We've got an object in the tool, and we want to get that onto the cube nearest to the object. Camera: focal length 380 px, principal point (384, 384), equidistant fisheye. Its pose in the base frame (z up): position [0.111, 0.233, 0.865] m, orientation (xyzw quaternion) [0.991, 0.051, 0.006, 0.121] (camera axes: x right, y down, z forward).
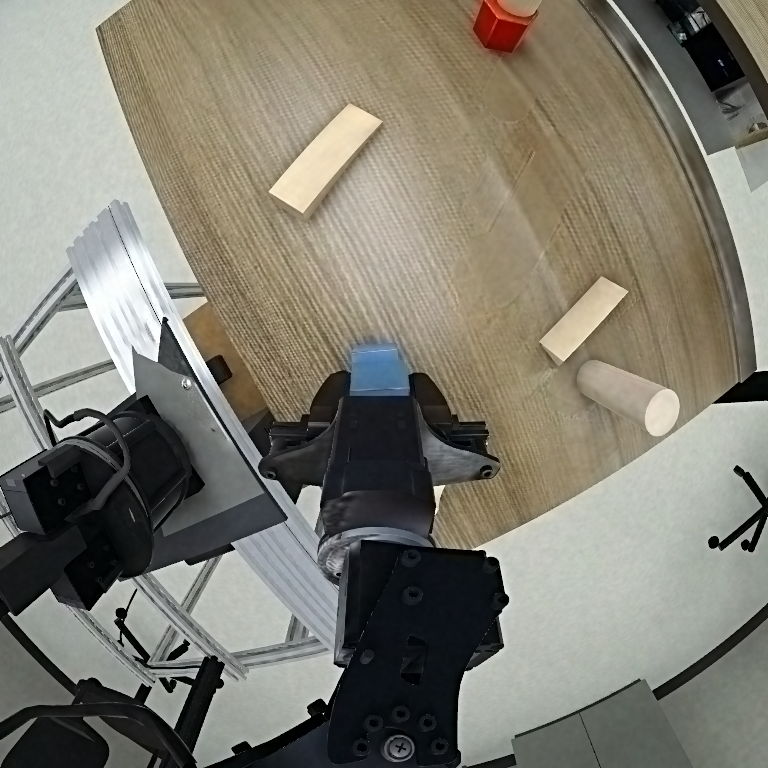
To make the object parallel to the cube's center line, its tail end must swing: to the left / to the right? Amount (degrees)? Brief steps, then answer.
Leading end at (380, 383)
10 mm back along its center line: (380, 392)
If it were straight, that would be at (380, 387)
The difference has a component of 0.1 px to the right
At about 1.84 px/mm, that's 0.1 / 1.84 = 0.1 mm
Its tail end leans asin(0.1 / 10) = 1° that way, so its leading end points to the left
Answer: 1° left
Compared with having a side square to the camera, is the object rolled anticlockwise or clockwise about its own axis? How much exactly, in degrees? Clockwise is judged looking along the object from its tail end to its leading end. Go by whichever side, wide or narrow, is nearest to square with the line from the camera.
3° anticlockwise
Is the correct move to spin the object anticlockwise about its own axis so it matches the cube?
yes
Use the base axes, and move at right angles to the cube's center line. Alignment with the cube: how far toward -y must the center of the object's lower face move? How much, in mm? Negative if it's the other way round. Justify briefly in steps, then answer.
Move to the right ≈ -2.7 mm, along [0.99, 0.10, 0.00]
Move toward the bottom of the picture ≈ -0.5 mm, along [0.10, -0.99, 0.00]
y: -2.7 × 0.1 + -0.5 × -0.99 = 0.2 mm
Answer: -0.2
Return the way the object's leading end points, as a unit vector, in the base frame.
[-0.04, 0.29, -0.96]
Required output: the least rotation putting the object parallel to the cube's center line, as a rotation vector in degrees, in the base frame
[-17, -2, 0]
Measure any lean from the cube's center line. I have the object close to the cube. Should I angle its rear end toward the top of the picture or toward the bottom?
Top
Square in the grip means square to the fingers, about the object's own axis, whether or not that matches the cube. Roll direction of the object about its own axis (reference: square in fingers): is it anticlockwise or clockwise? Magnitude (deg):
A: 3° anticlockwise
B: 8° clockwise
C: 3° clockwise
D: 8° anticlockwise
A
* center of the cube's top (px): (376, 374)
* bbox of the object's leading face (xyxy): [352, 359, 406, 405]
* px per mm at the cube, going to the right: 1.6
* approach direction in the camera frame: [0.00, -0.24, 0.97]
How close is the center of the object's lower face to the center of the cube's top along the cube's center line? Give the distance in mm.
Unclear from nearly end-on: about 2 to 27 mm. A side view would help.
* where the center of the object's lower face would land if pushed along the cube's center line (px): (380, 374)
